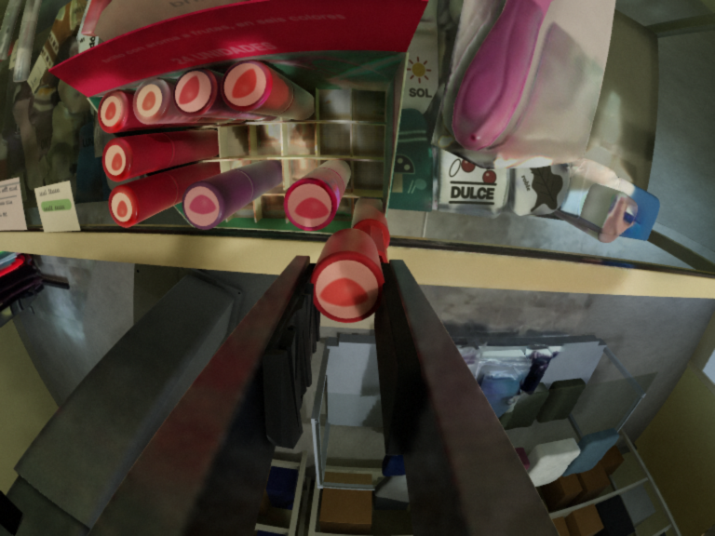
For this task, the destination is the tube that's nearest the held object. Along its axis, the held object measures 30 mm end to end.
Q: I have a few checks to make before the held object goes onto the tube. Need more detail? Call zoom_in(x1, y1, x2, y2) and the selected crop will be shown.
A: zoom_in(270, 170, 440, 340)
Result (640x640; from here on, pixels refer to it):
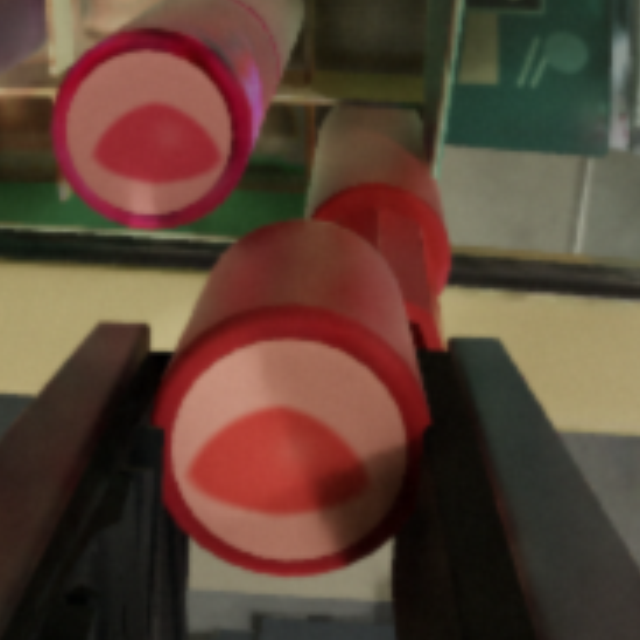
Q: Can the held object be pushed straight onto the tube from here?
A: No. Tilt the held object's back end 7° to the far side, pivoting on its leading end. Move the held object 7 mm right and 6 mm to the far side. Then slide it straight on.
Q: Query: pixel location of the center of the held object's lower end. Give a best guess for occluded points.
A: (301, 319)
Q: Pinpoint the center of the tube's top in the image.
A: (375, 359)
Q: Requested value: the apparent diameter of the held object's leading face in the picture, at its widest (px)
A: 206
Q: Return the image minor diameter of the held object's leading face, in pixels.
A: 198
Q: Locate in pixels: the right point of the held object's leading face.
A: (404, 325)
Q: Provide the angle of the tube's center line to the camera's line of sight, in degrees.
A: 24
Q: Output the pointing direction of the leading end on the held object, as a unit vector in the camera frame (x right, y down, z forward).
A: [0.00, -0.30, 0.96]
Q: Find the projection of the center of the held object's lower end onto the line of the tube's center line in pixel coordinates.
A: (376, 390)
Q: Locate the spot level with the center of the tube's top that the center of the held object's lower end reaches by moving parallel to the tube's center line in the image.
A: (305, 292)
